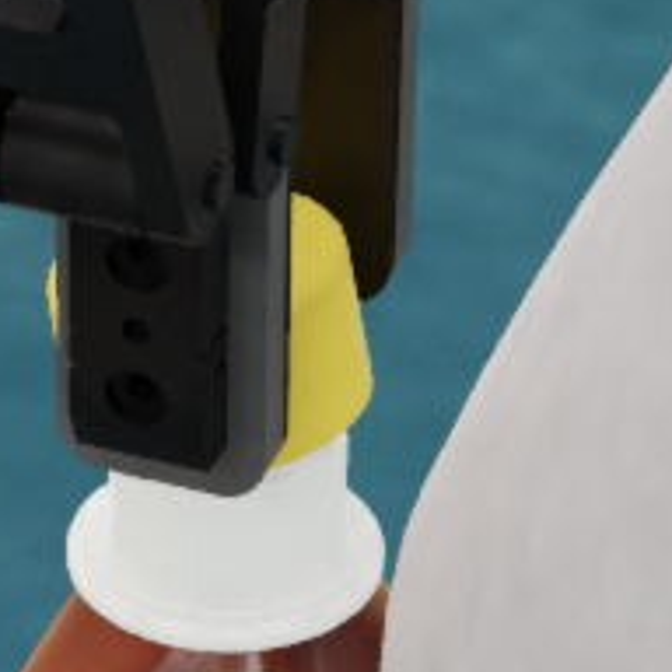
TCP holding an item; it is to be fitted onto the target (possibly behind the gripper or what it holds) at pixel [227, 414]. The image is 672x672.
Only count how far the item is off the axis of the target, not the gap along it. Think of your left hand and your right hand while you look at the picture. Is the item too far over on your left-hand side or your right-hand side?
It's too far over on the left-hand side.

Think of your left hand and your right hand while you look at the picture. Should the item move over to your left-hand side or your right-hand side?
It should move over to the right-hand side.

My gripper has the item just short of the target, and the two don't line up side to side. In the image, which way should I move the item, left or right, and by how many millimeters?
Right, 1 mm

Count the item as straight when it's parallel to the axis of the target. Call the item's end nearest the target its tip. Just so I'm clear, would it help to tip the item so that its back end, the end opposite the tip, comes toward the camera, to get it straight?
Yes

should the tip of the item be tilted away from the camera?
yes

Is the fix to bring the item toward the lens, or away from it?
Away from the lens, 8 mm.

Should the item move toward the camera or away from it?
away

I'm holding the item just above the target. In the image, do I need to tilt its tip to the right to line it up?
No
